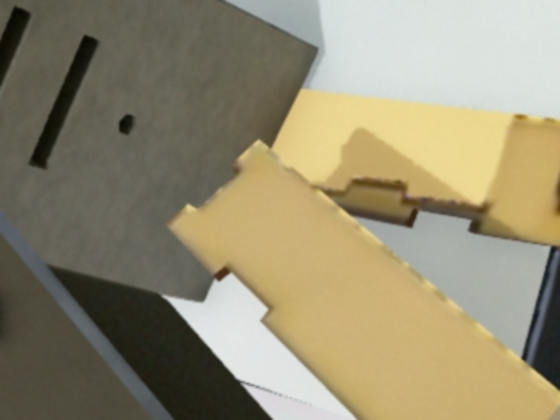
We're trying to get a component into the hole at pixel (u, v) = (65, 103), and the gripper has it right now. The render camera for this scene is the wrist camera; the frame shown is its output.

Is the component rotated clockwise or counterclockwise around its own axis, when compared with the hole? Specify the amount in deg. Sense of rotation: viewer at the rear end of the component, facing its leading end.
22.9° clockwise
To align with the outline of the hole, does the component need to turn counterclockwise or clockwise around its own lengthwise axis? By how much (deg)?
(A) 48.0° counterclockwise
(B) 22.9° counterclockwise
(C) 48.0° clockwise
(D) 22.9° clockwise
B
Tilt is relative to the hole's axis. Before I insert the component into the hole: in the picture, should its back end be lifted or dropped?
Lifted
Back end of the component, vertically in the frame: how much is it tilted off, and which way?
9.0°, down
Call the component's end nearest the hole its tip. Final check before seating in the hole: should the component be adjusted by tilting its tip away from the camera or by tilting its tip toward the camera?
It should be adjusted by tilting its tip 4.0° toward the camera.
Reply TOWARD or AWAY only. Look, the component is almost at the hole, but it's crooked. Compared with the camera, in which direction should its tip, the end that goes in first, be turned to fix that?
TOWARD
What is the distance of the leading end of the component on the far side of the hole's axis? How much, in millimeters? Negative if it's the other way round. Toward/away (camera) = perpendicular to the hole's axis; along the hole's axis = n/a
+19
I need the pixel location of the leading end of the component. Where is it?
(214, 184)
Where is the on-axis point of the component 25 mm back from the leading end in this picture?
(283, 249)
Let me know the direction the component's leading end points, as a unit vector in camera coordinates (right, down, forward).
[-0.59, -0.52, 0.62]
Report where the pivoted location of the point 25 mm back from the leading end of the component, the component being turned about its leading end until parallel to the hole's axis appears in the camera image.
(300, 235)
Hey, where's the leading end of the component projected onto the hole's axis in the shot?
(149, 153)
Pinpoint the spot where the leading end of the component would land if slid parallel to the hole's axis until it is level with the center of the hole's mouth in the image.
(132, 135)
